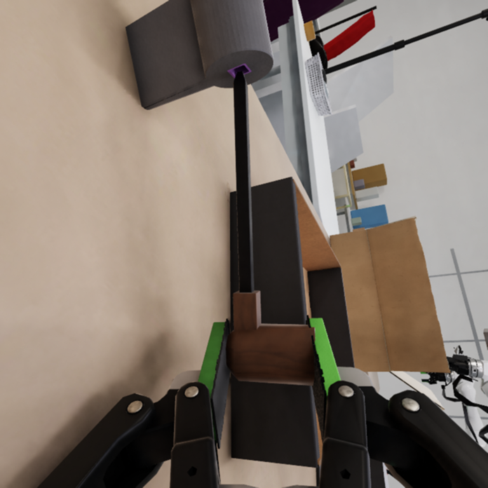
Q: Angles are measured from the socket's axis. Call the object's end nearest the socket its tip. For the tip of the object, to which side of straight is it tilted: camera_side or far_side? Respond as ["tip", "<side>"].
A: ["tip", "far_side"]
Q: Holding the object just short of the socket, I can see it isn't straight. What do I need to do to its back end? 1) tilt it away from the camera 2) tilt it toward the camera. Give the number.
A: 1
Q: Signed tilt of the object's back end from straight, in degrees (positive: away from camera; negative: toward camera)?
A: -5.2°
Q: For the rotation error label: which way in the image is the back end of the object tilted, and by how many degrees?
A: Left, 8.8°
